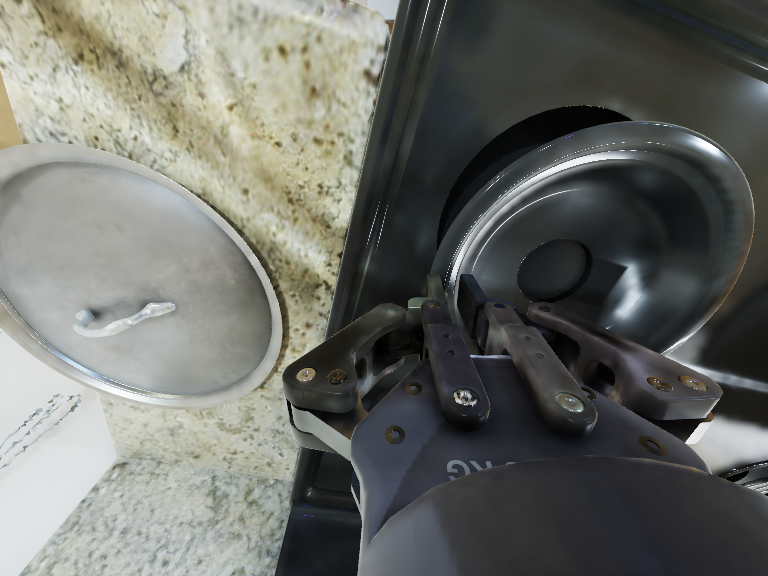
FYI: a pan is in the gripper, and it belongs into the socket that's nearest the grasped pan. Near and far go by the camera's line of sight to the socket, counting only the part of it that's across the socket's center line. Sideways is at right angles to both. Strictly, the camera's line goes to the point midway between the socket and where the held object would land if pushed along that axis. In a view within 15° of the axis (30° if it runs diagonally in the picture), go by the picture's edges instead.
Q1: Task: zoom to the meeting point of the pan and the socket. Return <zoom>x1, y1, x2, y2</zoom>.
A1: <zoom>368, 0, 768, 400</zoom>
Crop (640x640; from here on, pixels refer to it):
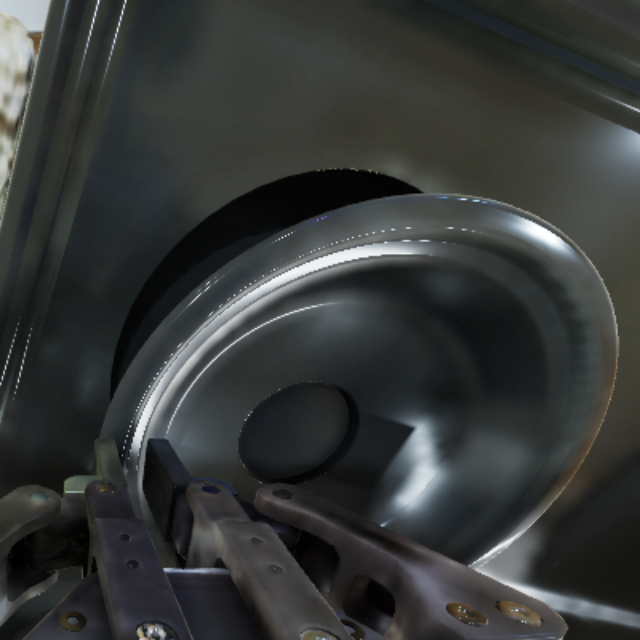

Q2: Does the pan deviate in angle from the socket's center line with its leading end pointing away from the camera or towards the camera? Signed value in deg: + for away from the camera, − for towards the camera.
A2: -1

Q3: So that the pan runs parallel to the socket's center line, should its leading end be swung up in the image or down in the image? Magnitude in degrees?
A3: 1° up

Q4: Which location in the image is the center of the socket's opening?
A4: (282, 375)

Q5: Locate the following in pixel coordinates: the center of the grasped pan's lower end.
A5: (291, 432)

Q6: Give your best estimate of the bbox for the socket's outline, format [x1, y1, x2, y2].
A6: [109, 168, 474, 516]

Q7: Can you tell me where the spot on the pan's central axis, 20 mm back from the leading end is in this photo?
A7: (317, 452)

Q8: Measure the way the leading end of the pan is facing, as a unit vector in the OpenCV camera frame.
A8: [-0.02, -0.47, 0.88]

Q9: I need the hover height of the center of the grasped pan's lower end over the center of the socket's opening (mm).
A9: 26.1

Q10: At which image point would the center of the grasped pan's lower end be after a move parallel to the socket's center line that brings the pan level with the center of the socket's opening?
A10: (265, 409)

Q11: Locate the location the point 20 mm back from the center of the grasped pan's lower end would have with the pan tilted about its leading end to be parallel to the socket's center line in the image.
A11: (316, 452)

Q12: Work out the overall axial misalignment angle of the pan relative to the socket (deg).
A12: 1
